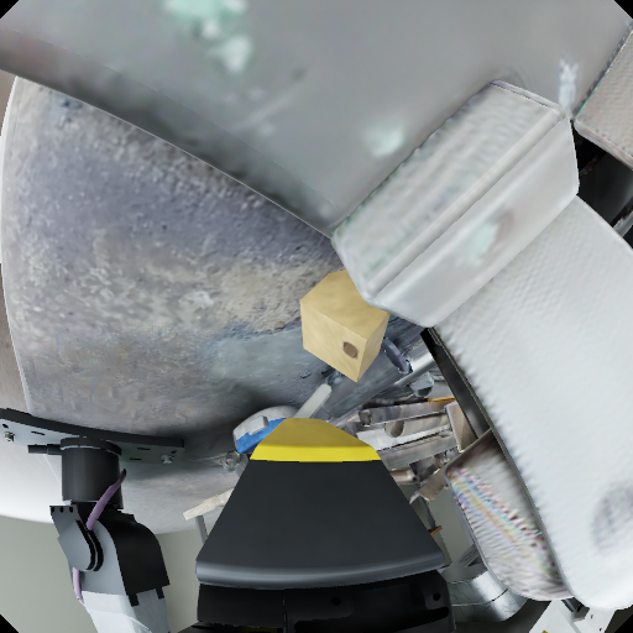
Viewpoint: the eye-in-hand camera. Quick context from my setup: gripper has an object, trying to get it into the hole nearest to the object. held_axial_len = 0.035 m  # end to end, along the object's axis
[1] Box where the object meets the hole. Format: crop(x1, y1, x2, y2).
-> crop(270, 310, 410, 450)
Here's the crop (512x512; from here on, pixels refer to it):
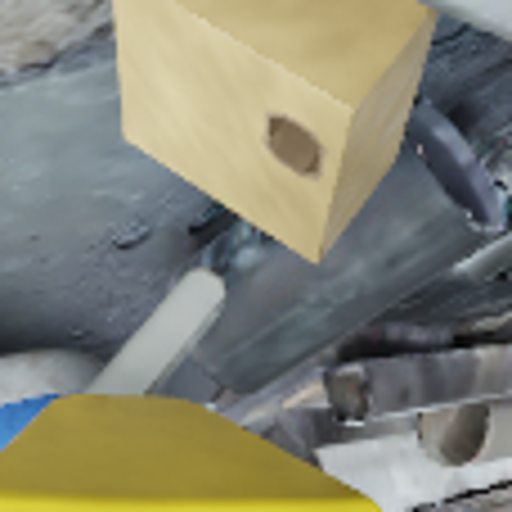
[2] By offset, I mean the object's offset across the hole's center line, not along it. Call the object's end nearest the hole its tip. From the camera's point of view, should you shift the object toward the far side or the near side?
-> The far side
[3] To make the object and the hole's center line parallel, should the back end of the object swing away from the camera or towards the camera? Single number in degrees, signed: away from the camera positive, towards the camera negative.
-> +17
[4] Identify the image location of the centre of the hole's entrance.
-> [293, 145]
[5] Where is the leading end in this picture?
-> [211, 284]
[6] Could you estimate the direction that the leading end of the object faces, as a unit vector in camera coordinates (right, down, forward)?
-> [0.53, -0.46, 0.71]
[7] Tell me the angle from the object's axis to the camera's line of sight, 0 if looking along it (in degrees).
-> 53 degrees
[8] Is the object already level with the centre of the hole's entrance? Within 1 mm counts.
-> No
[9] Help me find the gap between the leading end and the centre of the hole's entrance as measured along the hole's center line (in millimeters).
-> 25.0 mm
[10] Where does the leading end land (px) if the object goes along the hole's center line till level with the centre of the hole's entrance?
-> [323, 146]
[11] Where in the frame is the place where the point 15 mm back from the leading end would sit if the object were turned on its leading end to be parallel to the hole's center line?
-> [134, 375]
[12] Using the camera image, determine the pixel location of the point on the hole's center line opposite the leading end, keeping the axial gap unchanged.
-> [182, 279]
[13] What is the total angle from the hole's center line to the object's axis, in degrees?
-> 17 degrees
